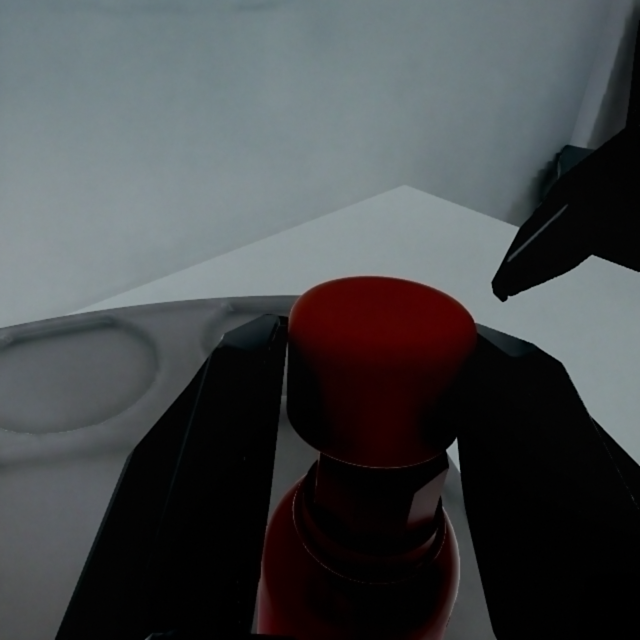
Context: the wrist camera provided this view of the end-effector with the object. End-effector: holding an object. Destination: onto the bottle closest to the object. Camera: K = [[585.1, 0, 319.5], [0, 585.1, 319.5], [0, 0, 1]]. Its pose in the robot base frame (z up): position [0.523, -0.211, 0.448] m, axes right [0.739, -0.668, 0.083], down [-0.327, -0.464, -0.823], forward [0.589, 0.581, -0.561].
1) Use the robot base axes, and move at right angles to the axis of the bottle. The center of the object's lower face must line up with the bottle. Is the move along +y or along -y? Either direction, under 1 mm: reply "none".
-y

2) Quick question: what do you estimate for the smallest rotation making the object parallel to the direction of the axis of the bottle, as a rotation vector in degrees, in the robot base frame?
[6, -3, 0]

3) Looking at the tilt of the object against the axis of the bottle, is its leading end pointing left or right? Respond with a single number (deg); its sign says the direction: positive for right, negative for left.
3.3

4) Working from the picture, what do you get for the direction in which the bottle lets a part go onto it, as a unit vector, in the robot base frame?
[0.00, 0.00, -1.00]

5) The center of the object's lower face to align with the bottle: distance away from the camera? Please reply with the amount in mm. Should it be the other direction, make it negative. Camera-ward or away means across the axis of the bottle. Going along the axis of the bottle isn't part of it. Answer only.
2.1

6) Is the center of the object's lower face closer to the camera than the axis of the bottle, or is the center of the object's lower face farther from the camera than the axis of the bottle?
Closer

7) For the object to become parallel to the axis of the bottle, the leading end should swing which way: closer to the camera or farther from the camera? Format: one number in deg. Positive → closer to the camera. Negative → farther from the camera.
-6.3

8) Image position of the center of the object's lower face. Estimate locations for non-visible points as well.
(372, 410)

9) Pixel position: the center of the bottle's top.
(384, 439)

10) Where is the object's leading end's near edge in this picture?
(359, 467)

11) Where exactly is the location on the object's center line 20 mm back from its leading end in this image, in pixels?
(383, 309)

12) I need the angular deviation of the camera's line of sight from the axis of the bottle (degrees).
45.4 deg

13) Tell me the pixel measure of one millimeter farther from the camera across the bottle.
3.8

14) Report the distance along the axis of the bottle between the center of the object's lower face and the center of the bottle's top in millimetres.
8.5 mm

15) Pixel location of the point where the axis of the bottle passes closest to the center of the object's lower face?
(391, 406)

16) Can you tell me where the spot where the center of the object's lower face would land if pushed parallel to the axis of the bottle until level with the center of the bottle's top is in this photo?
(366, 444)

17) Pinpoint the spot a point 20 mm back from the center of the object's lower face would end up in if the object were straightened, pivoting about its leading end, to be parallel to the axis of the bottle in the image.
(389, 317)

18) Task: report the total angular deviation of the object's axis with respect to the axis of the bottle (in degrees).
7.1 deg

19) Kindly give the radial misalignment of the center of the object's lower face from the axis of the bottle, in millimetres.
3.7 mm
